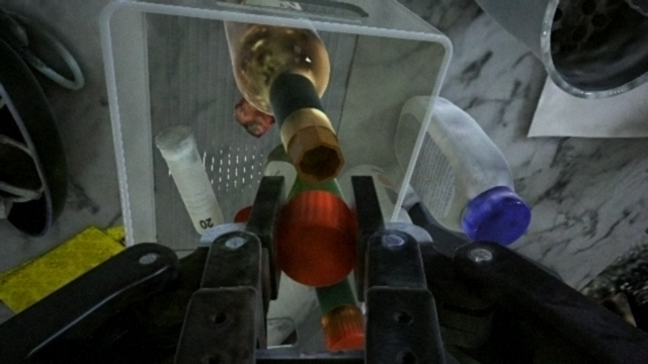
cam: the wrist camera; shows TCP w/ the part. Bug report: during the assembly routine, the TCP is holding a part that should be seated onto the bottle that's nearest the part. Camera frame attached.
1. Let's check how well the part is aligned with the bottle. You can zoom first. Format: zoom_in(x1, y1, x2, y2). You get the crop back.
zoom_in(180, 100, 400, 320)
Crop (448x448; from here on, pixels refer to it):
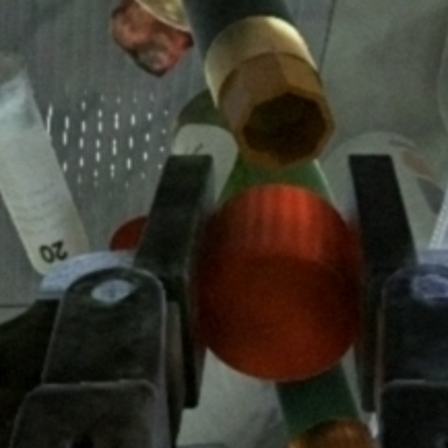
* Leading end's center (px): (278, 247)
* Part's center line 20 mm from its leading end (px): (279, 324)
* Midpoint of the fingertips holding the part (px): (279, 210)
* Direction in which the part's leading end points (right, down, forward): [-0.02, -0.45, 0.89]
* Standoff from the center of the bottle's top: 28 mm
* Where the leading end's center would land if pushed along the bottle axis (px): (245, 146)
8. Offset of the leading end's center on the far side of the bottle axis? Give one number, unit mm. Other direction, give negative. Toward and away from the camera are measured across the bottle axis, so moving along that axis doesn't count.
0
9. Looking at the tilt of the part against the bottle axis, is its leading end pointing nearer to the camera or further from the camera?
Further
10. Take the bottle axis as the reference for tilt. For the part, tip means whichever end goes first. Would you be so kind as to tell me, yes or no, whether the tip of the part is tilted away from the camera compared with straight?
Yes
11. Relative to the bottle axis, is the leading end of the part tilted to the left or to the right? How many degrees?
Right, 8.5°
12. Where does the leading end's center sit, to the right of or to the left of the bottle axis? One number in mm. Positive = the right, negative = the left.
-7
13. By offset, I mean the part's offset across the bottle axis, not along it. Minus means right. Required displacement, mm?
-7 mm
